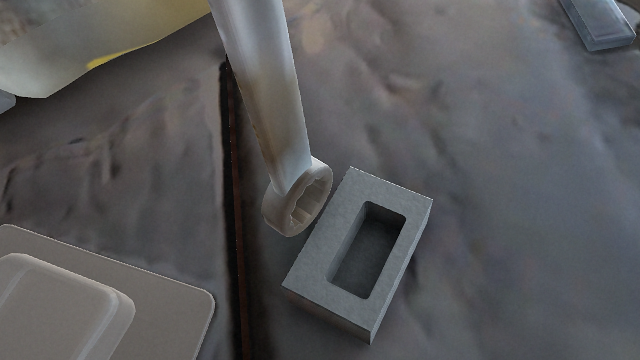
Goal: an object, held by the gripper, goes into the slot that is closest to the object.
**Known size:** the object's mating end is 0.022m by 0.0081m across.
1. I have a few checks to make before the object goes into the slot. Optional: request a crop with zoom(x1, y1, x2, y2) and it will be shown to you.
zoom(140, 0, 500, 360)
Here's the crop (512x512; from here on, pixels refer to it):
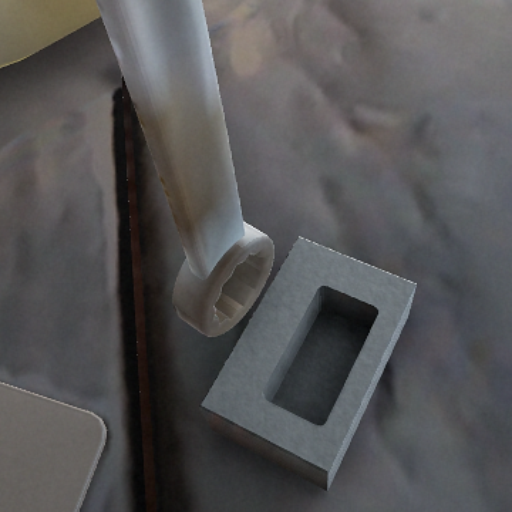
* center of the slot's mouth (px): (321, 351)
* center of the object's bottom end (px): (231, 304)
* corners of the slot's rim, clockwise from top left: (320, 283), (381, 308), (323, 428), (259, 396)
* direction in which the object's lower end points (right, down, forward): [0.10, 0.51, 0.85]
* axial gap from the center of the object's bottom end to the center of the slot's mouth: 2 mm
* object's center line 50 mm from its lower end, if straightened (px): (186, 147)
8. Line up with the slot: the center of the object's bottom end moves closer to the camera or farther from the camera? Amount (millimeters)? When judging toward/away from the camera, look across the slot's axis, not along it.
closer, 12 mm
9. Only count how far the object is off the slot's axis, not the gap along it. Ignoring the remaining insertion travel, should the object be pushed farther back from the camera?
No.
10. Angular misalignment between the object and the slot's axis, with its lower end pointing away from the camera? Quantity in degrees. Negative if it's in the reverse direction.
0
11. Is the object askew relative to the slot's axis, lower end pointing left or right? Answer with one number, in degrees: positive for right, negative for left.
0
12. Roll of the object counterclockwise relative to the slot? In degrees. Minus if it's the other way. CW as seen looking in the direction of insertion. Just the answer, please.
-9
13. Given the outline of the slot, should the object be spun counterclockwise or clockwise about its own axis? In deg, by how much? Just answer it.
counterclockwise, 9°
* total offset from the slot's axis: 21 mm
